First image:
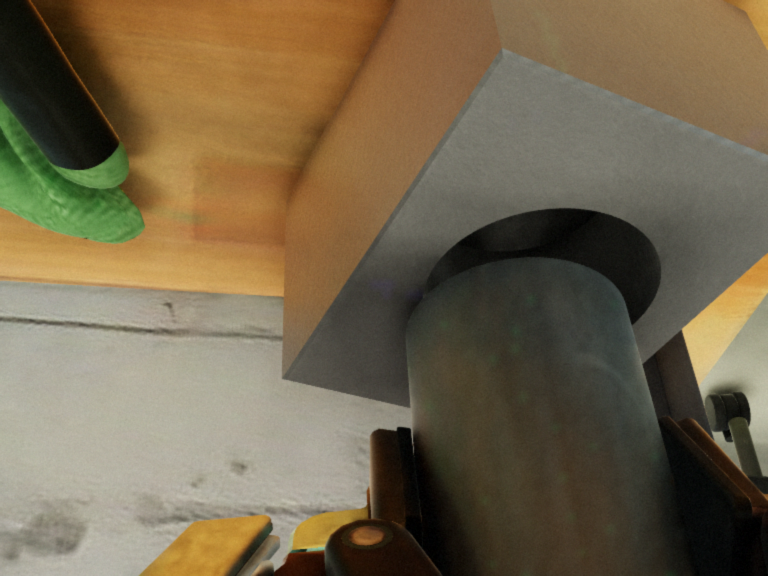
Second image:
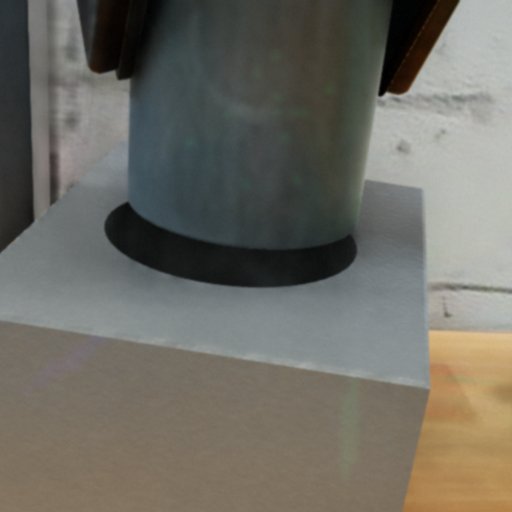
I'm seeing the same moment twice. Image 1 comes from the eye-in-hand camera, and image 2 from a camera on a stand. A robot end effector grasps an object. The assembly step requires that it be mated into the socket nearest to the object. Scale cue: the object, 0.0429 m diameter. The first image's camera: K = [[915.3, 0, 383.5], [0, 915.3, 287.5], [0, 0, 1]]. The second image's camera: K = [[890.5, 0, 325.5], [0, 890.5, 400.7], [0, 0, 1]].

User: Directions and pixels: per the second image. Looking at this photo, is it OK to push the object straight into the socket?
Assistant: Not yet. Shift the object 1.6 mm left and 9.1 mm closer to the camera. Then slide it straight in.
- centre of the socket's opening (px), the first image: (541, 293)
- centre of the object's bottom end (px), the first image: (515, 329)
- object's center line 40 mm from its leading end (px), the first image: (547, 520)
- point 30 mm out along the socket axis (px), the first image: (570, 429)
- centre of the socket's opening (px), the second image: (233, 233)
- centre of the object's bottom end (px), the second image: (244, 206)
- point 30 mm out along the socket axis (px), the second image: (247, 58)
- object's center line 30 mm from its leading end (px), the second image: (260, 36)
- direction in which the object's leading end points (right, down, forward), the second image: [-0.13, 0.85, 0.50]
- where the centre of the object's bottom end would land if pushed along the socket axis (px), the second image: (243, 216)
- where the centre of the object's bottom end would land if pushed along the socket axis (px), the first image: (513, 322)
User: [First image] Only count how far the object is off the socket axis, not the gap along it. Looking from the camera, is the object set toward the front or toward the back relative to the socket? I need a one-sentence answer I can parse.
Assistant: It is set toward the back.
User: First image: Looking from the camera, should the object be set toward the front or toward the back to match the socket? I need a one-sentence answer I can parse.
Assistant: It should be set toward the front.
